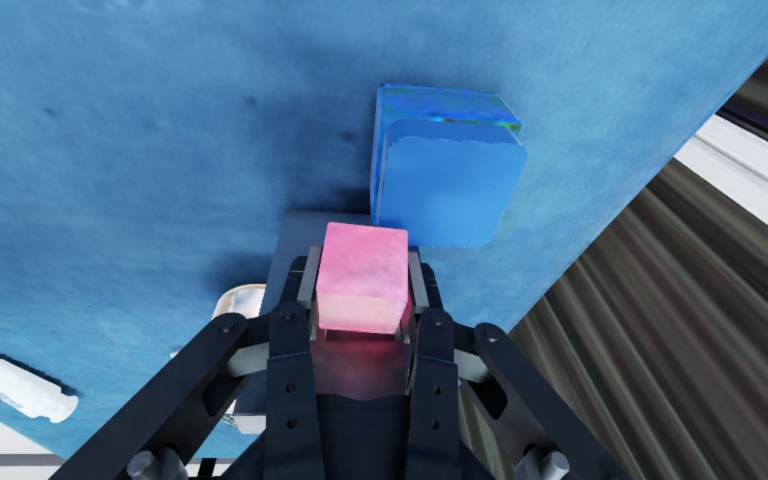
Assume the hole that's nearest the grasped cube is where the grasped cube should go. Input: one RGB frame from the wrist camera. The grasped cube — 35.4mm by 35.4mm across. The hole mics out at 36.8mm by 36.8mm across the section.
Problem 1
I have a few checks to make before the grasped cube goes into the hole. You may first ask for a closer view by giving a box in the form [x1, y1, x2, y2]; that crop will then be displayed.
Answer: [270, 180, 460, 370]
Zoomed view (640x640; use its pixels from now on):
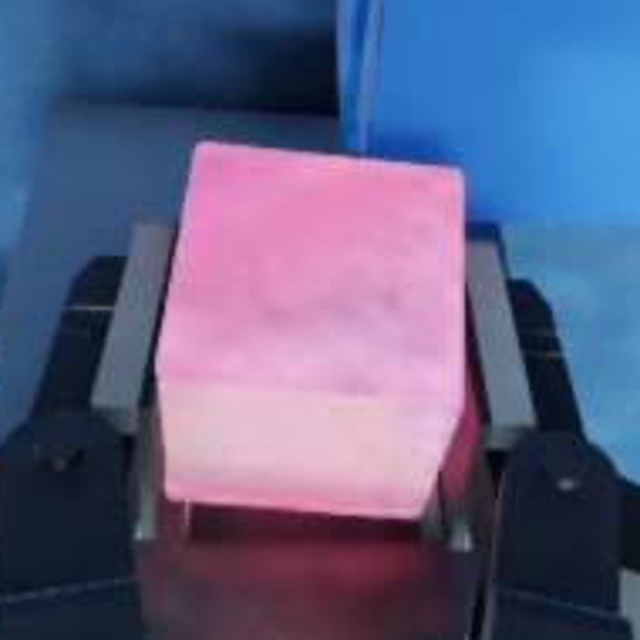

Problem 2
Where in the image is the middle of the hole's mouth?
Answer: [313, 431]

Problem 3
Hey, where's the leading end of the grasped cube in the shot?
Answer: [303, 396]

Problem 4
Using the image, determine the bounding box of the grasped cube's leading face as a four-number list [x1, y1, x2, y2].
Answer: [163, 283, 424, 522]

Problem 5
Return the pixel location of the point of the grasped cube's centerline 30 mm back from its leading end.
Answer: [318, 287]

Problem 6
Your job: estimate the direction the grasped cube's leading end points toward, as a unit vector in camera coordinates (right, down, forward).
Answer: [-0.12, 0.59, 0.80]

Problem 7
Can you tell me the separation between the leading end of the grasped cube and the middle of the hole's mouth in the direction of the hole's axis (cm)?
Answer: 0.85 cm

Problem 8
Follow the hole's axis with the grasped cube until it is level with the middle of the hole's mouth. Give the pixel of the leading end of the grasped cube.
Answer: [299, 429]

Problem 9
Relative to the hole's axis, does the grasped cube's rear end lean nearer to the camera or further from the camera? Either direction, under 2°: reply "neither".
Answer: nearer

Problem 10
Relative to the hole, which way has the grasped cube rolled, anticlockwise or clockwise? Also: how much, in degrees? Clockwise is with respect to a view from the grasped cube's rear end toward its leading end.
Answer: clockwise, 4.1°

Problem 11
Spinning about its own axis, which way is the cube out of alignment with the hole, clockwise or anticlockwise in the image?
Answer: It's out clockwise.

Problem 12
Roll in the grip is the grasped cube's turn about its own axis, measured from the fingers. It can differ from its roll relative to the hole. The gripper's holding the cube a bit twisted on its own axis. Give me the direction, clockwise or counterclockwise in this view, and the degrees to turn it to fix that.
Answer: Counterclockwise, 2.6°

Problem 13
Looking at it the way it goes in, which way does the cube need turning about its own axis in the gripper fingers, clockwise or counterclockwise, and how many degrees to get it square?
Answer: 2.6° counterclockwise

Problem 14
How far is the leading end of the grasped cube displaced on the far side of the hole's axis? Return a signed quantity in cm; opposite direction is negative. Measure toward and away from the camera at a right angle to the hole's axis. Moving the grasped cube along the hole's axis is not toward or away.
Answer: 0.02

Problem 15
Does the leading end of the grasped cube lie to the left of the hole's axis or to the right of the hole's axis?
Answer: left

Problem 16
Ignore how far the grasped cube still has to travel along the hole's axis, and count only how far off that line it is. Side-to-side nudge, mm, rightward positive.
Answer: 2.2 mm
